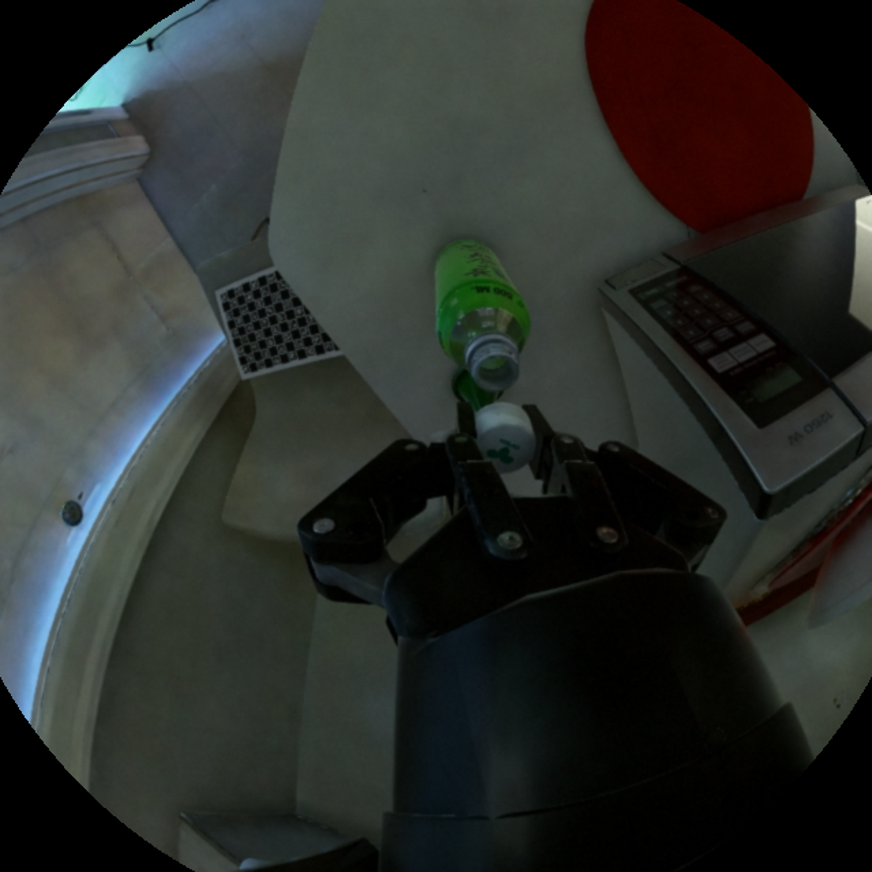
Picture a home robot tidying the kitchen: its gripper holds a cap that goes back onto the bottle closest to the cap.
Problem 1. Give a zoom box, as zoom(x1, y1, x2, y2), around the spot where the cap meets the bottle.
zoom(400, 320, 590, 510)
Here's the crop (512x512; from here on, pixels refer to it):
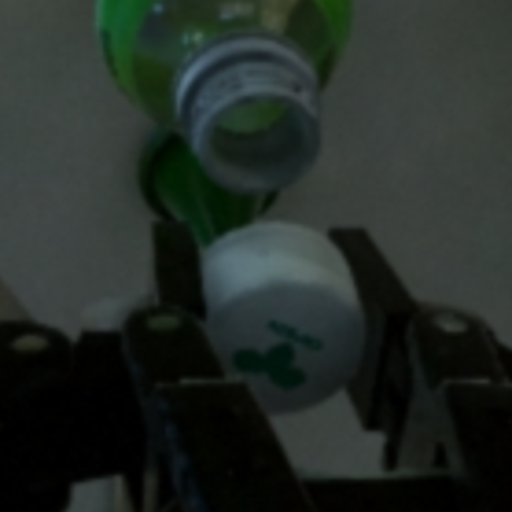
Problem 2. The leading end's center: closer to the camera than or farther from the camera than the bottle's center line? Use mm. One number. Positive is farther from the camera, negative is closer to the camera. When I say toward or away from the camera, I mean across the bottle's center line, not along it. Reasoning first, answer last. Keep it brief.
Leading end at (267, 290), bottle at (260, 146)
Gap along the axis ≈ 35.7 mm
Pushed straight on, it lands at (242, 172)
Its miss has a component of 21.4 px farther from the camera
Scale that way ≈ 3.99 px/mm
Offset = 21.4 / 3.99 = 5.4 mm
So: 5.4
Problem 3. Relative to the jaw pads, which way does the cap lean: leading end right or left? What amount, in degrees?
0°
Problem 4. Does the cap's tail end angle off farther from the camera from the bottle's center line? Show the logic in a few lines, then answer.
If it were straight, the cap would be seen about 44° from end-on
It's seen about 37° from end-on
Its tail end leans 44 - 37 = 7° closer to the camera, so its leading end points farther from the camera
So: No
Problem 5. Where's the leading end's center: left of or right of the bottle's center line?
Left
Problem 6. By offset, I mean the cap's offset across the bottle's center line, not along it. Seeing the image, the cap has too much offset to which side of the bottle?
The left
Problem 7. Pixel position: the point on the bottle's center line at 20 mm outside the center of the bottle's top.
(275, 206)
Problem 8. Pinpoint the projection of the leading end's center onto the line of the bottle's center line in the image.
(289, 262)
